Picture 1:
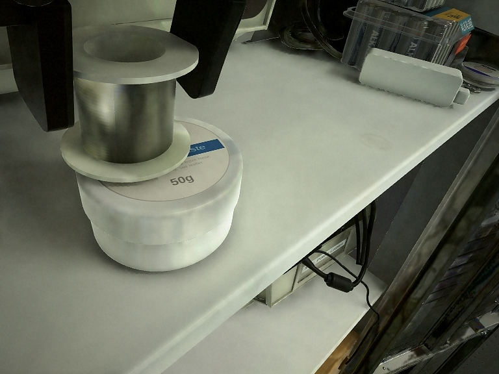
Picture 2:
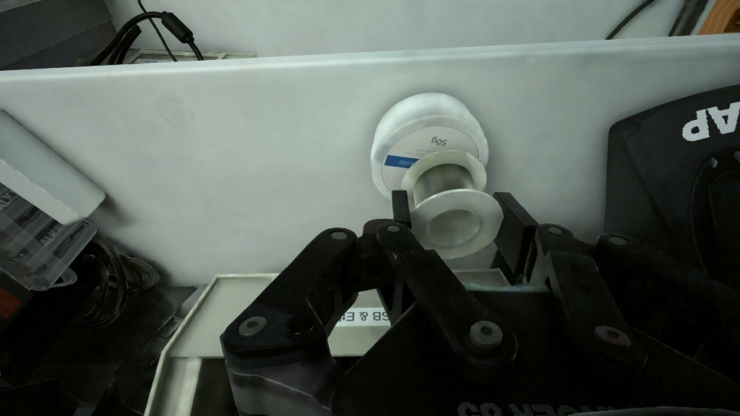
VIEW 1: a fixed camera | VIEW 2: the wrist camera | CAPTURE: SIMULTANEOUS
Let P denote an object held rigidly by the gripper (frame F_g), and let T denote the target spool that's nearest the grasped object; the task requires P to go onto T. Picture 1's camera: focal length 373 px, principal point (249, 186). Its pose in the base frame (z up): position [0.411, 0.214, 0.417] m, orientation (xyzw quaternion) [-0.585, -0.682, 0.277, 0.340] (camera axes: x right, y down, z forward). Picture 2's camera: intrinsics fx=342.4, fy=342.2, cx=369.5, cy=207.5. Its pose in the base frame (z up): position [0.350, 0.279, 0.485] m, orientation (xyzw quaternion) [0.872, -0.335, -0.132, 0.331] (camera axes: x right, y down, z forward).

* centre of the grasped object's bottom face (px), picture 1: (128, 142)
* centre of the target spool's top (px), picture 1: (164, 154)
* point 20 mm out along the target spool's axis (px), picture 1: (164, 101)
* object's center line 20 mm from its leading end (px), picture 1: (125, 88)
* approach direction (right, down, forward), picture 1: [-0.14, 0.78, 0.62]
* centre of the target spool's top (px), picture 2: (429, 167)
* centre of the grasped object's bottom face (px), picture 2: (442, 185)
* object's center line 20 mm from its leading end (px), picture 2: (448, 211)
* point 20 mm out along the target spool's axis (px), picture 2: (434, 192)
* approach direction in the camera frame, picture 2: [0.01, -0.67, 0.75]
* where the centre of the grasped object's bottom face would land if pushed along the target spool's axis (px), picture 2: (441, 182)
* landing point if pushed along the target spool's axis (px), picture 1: (129, 147)
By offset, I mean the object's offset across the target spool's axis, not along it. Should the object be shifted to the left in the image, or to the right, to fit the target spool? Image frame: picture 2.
It should be shifted to the left.
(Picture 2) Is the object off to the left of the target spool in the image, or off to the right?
It's off to the right.
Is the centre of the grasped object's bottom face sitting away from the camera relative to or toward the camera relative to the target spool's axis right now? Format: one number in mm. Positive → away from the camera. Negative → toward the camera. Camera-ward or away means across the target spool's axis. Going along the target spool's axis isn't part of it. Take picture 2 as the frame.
11.5
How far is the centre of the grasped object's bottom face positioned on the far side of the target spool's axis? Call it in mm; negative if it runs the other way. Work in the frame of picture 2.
11.5
